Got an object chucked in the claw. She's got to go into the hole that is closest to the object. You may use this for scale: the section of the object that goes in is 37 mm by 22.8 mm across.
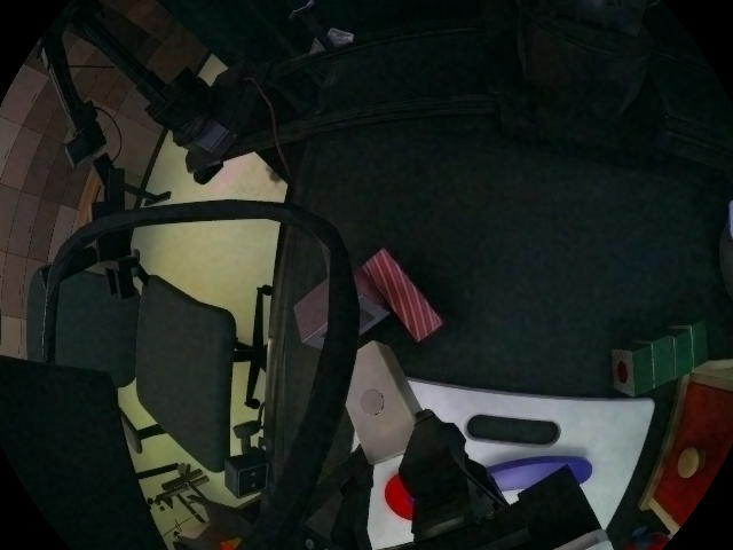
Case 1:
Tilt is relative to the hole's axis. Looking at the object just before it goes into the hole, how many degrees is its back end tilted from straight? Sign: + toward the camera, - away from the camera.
-4°

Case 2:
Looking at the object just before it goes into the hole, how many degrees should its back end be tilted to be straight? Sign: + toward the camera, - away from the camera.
+4°

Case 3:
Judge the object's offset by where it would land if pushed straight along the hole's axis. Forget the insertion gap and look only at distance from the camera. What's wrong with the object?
Too close to the camera.

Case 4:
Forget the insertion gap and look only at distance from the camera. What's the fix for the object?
Move it away from the camera.
